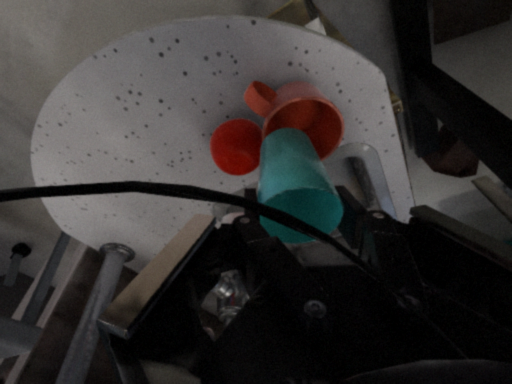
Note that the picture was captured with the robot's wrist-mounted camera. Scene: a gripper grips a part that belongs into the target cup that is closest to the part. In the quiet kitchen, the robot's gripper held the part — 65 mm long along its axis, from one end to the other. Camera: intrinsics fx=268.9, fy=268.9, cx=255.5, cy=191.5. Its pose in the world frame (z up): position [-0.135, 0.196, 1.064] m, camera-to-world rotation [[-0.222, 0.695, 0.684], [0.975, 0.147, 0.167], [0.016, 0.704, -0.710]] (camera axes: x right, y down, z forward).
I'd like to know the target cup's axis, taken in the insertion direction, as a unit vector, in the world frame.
[0.00, 0.00, -1.00]
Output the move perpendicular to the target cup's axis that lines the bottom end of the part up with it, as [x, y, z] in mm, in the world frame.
[-11.4, 9.5, 0.0]
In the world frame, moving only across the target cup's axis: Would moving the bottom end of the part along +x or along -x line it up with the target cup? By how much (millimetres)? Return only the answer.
11 mm -x
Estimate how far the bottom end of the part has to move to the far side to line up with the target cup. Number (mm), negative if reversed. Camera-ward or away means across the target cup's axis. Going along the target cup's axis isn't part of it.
-6
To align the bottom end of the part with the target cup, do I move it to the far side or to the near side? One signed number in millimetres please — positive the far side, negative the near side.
-6
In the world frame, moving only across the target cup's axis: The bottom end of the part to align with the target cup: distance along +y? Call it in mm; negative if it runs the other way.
9
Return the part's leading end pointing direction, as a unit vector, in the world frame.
[0.01, -0.02, -1.00]
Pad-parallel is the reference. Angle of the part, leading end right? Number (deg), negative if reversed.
1
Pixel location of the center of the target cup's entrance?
[302, 136]
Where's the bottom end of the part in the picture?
[285, 149]
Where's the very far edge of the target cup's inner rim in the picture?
[307, 164]
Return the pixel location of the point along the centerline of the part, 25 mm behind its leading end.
[290, 171]
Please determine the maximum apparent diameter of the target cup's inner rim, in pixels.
78
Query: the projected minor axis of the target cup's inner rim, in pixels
63
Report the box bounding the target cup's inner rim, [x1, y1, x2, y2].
[264, 99, 341, 165]
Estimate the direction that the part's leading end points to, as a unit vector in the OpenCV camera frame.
[-0.04, -0.70, 0.71]
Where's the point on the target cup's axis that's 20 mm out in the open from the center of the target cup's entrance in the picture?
[307, 152]
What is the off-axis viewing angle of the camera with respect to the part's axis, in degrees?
37
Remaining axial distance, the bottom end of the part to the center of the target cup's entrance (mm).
3 mm
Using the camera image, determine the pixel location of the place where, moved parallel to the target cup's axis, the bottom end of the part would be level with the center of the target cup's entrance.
[285, 146]
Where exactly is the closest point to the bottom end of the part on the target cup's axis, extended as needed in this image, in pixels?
[303, 138]
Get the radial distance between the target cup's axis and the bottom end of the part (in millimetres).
15
